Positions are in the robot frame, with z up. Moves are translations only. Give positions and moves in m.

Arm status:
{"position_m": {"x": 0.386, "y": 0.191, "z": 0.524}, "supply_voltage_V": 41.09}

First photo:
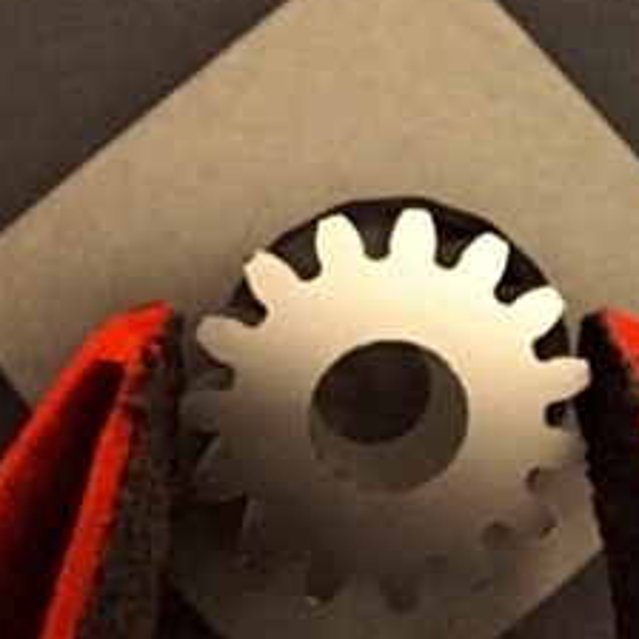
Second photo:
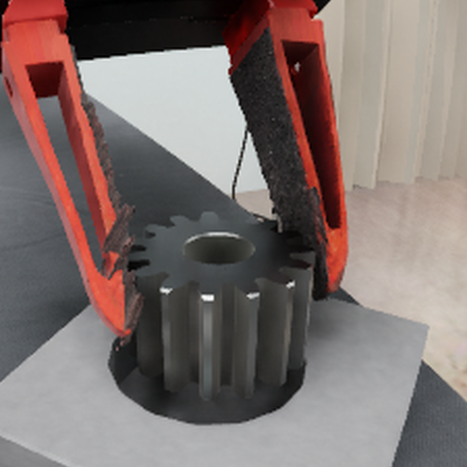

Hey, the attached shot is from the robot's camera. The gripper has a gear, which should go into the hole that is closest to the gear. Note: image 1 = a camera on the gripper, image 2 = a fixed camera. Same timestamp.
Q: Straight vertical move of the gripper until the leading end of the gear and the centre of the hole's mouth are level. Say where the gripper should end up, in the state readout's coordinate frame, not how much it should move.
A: {"x": 0.386, "y": 0.191, "z": 0.522}
